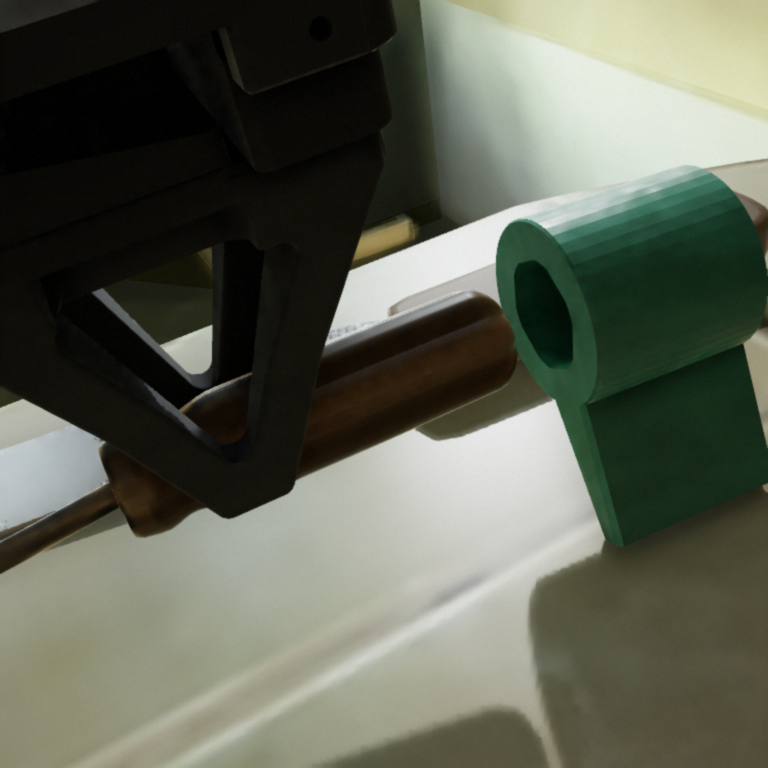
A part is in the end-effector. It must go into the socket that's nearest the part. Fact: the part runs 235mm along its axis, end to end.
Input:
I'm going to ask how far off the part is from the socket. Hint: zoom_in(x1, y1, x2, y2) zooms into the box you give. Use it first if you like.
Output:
zoom_in(280, 70, 730, 520)
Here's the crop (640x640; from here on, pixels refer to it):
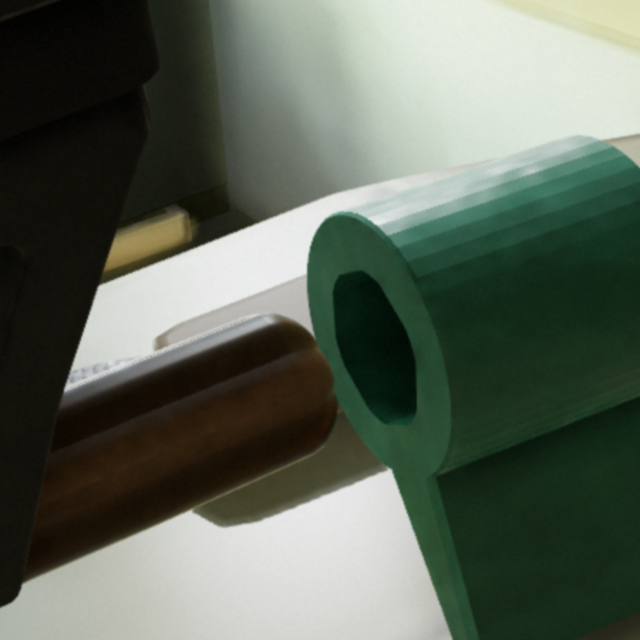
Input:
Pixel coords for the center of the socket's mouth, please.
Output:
(373, 349)
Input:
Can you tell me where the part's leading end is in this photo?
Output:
(321, 364)
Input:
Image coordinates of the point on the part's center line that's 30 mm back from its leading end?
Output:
(136, 449)
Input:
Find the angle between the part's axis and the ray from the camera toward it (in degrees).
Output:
71°
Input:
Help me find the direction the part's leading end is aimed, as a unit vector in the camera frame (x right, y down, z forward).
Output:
[0.89, -0.41, 0.19]
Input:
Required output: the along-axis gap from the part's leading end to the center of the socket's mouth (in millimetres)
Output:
10 mm
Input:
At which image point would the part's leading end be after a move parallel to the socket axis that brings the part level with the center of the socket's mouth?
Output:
(384, 341)
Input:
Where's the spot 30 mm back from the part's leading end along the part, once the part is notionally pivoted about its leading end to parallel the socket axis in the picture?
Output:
(131, 432)
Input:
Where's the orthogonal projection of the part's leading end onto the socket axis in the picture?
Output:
(311, 371)
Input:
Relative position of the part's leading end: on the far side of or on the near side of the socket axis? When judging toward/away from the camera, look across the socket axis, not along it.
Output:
Near side
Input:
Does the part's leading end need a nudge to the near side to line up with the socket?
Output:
No
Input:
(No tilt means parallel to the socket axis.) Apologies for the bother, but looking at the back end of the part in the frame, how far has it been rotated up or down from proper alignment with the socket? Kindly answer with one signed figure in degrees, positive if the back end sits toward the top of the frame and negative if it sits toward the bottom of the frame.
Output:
-5°
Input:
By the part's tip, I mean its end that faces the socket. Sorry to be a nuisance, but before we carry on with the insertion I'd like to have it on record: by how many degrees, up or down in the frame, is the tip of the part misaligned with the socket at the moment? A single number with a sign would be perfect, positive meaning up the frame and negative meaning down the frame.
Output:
+5°
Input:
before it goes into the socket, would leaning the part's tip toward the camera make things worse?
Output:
yes
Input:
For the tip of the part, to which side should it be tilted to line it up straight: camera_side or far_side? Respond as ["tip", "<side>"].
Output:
["tip", "far_side"]
